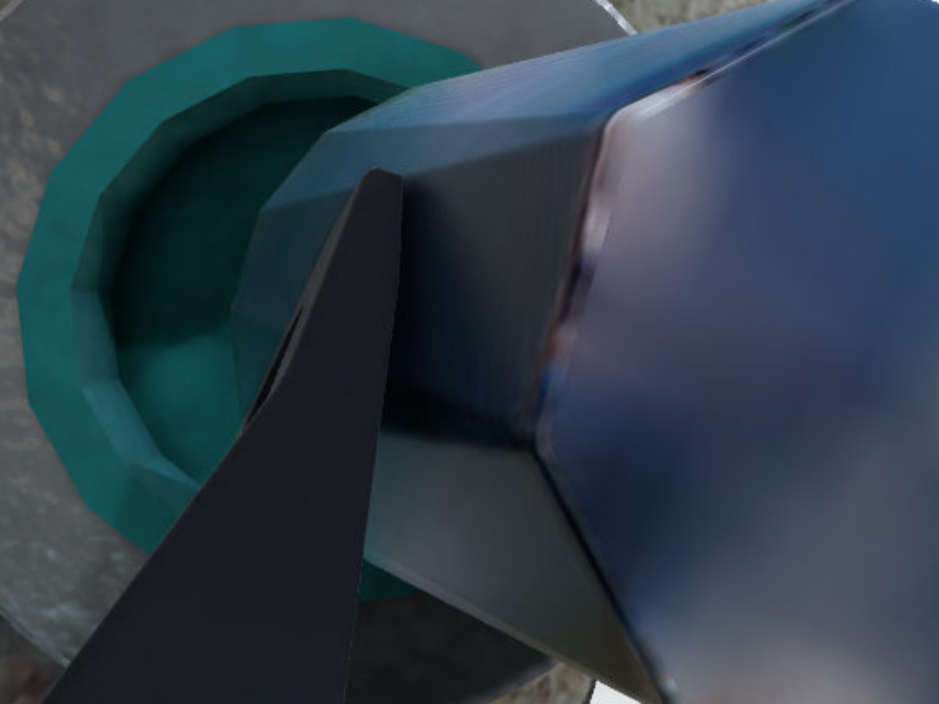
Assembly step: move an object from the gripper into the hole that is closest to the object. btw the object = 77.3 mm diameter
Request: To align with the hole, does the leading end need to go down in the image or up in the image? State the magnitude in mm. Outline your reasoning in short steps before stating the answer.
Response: Leading end at (484, 332), hole at (322, 313)
Gap along the axis ≈ 11.4 mm
Pushed straight in, it lands at (480, 331)
Its miss has a component of 18.1 px down in the image
Scale that way ≈ 6.09 px/mm
Offset = 18.1 / 6.09 = 3.0 mm
So: up, 3.0 mm
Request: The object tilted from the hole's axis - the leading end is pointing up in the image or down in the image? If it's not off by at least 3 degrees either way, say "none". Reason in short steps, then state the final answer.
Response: Leading end at (484, 332)
50 mm back along its center line: (600, 346)
If it were straight, that would be at (503, 338)
The difference has a component of 8.4 px down in the image
At about 8.25 px/mm, that's 8.4 / 8.25 = 1.0 mm
Its rear end leans asin(1.0 / 50) = 1° that way, so its leading end points up in the image
So: none
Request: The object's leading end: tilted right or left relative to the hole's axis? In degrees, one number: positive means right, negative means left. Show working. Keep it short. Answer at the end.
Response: Leading end at (484, 332)
50 mm back along its center line: (600, 346)
If it were straight, that would be at (503, 338)
The difference has a component of 97.3 px right
At about 8.22 px/mm, that's 97.3 / 8.22 = 11.8 mm
Its rear end leans asin(11.8 / 50) = 14° that way, so its leading end points left
So: -14
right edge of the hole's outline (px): (567, 313)
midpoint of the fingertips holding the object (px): (671, 281)
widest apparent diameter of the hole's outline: 498 px
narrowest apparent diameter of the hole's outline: 481 px
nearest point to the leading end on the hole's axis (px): (317, 313)
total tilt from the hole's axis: 14 degrees
